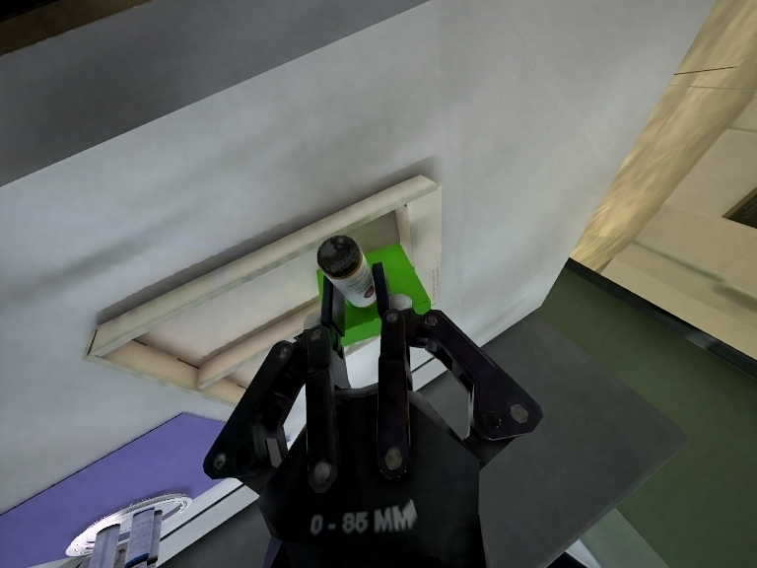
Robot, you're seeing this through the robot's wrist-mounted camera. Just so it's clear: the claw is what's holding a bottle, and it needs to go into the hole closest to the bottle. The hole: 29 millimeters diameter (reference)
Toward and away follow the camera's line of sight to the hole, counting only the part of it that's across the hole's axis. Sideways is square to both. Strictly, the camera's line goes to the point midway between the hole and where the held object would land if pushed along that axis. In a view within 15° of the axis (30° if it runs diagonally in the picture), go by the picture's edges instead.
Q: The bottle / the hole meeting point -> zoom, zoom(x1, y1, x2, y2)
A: zoom(300, 170, 470, 340)
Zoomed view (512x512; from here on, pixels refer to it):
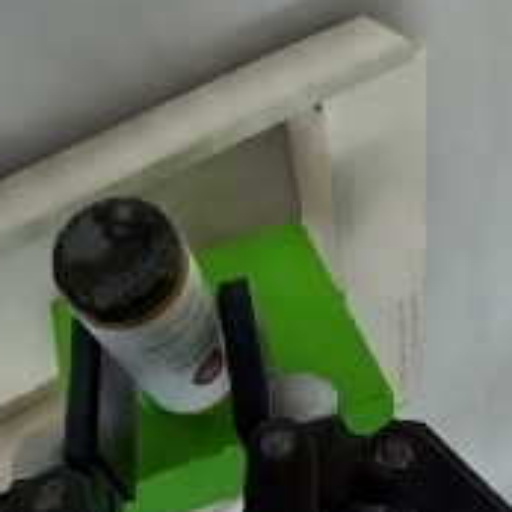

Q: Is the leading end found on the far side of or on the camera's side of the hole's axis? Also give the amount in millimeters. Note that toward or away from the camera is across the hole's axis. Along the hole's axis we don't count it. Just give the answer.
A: Camera's side, 10.9 mm

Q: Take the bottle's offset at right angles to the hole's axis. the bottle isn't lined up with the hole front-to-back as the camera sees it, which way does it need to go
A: back, away from the camera

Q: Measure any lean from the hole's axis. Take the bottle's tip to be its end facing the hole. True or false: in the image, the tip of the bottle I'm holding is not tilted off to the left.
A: True

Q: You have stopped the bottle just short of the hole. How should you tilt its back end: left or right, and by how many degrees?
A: Right, 5°

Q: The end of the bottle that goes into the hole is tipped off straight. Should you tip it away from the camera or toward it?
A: toward

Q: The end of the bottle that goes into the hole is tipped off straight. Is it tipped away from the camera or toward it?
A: away
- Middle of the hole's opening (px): (184, 374)
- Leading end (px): (200, 382)
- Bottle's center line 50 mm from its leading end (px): (145, 300)
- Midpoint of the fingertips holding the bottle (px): (168, 323)
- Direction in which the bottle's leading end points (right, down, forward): [0.17, 0.38, 0.91]
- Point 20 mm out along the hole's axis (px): (165, 329)
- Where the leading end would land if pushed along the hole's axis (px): (206, 398)
